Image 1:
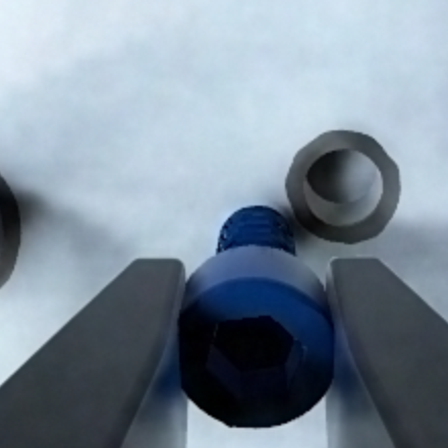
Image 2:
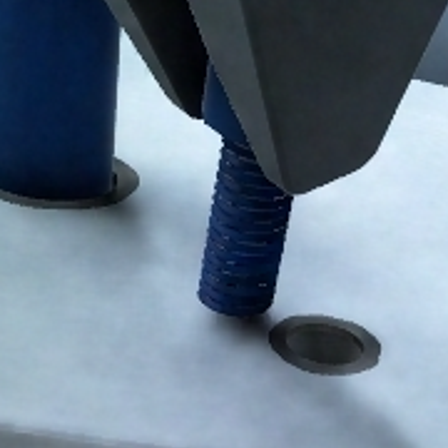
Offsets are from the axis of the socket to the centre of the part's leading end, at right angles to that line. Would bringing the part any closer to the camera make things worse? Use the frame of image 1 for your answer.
No
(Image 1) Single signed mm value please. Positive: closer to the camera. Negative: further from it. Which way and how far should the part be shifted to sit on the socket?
6.1
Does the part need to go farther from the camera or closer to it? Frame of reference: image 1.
Closer to the camera, by 6.1 mm.
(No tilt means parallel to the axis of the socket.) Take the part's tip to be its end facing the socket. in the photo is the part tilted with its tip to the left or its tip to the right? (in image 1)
left
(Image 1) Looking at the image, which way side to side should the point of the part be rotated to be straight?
Right
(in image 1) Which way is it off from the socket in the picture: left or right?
Left
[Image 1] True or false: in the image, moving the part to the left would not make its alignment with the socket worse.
False
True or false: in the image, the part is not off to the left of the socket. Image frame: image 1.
False
